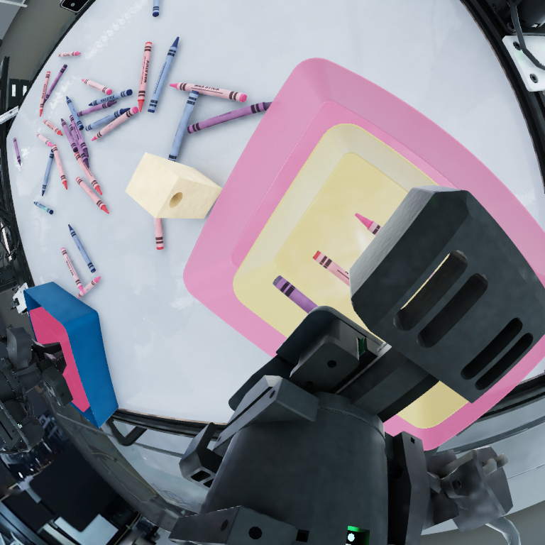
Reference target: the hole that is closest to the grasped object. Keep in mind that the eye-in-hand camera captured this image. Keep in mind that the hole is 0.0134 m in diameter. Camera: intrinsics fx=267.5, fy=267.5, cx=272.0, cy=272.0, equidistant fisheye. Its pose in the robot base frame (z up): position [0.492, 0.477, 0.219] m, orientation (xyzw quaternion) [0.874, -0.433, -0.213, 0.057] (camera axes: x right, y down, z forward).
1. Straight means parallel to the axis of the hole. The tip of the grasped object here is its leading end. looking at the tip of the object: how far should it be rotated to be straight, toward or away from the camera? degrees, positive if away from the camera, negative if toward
-4.4°

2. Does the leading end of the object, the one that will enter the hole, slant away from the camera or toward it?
away

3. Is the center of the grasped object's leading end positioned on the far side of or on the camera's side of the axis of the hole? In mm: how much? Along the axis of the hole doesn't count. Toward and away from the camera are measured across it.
3.5 mm to the far side

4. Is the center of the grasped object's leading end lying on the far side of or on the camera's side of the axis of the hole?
far side

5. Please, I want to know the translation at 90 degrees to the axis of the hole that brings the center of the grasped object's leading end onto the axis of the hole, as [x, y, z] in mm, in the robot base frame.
[1.5, 0.0, 3.1]

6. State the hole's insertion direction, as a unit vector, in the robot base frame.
[0.00, 1.00, 0.00]

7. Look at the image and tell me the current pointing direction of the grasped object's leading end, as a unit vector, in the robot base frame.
[-0.02, 1.00, -0.08]

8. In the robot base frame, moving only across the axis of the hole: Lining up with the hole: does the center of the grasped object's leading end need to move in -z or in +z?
+z

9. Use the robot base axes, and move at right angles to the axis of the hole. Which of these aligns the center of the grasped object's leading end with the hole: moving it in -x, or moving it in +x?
+x
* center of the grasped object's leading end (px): (275, 279)
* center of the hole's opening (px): (176, 200)
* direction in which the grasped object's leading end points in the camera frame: [-0.76, -0.63, 0.16]
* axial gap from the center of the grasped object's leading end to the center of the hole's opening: 92.6 mm
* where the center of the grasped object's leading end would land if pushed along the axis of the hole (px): (177, 201)
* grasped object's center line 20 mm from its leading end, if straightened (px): (299, 298)
